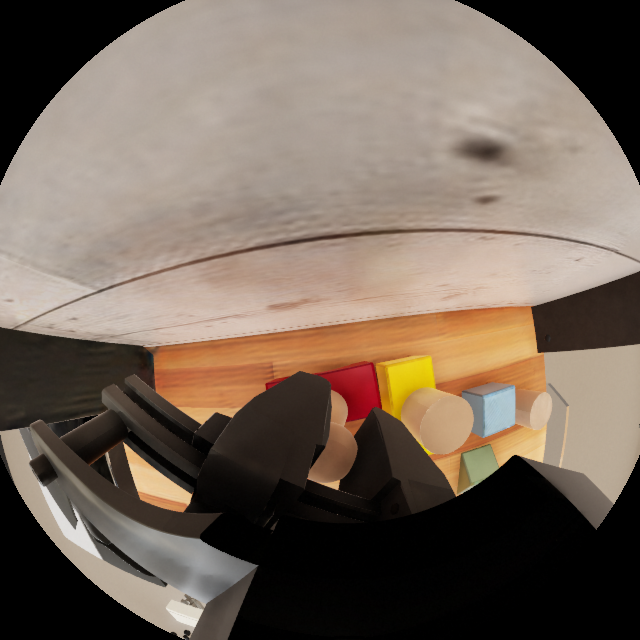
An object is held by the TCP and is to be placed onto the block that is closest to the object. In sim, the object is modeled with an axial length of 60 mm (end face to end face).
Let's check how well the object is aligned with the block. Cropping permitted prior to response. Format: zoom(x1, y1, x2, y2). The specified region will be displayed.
zoom(210, 290, 430, 510)
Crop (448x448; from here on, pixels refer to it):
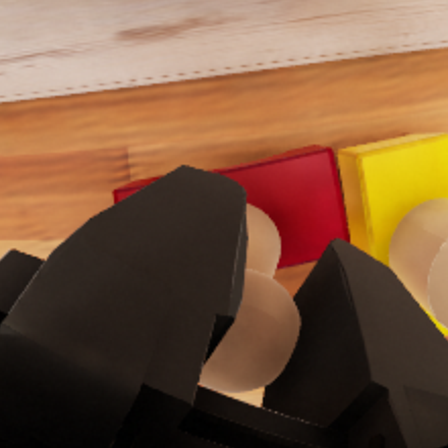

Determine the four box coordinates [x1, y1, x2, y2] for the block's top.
[110, 146, 353, 294]

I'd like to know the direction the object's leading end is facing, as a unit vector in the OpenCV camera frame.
[0.01, 0.12, 0.99]

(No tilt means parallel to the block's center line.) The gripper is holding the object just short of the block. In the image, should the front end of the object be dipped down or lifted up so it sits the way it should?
down

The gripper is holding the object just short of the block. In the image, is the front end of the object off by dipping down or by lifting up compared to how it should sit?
up

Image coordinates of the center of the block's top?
(232, 225)

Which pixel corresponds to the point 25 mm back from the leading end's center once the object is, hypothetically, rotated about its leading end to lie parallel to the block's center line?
(229, 276)

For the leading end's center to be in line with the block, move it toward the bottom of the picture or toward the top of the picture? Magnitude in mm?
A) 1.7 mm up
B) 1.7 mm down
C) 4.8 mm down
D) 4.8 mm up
D

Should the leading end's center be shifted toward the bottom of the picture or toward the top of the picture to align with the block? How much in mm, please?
4.8 mm up

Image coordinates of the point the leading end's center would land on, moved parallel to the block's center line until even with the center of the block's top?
(232, 242)

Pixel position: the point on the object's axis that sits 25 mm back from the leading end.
(233, 279)

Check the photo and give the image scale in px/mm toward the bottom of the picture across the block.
3.7

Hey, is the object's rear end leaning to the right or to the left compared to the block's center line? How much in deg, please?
2° right

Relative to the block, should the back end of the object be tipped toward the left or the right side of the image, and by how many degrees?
Toward the left side, 2 degrees

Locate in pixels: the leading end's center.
(232, 247)
